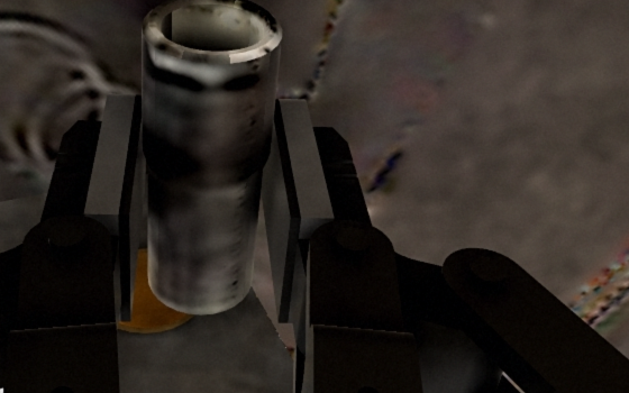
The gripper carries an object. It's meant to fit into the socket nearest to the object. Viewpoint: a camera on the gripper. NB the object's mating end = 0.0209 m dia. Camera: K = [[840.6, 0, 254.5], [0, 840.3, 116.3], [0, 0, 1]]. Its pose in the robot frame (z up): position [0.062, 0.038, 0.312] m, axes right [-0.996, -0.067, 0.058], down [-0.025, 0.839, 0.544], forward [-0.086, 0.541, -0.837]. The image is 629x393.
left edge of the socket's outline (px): [94, 288]
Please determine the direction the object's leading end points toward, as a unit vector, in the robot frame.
[0.00, 1.00, -0.03]
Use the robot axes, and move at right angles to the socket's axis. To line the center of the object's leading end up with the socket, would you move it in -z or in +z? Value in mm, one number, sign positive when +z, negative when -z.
-5.3
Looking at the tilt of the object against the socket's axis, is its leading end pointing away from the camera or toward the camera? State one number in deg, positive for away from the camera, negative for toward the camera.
1
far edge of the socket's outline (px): [149, 252]
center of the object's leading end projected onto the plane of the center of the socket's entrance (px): [198, 307]
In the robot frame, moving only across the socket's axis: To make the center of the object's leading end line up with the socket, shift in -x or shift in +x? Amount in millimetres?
+x, 10.8 mm
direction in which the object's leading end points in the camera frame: [-0.07, 0.82, 0.56]
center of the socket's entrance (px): [147, 288]
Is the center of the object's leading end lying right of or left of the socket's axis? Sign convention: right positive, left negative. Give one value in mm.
10.7
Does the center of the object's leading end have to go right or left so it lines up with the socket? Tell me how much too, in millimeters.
left, 10.7 mm
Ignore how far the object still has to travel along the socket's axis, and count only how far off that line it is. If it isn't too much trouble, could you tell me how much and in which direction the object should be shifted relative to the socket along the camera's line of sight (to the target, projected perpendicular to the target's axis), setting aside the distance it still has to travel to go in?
5.4 mm away from the camera
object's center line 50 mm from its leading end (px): [210, 67]
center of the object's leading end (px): [200, 279]
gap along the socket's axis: 7.7 mm
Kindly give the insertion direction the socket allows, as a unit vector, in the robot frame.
[0.00, 1.00, 0.00]
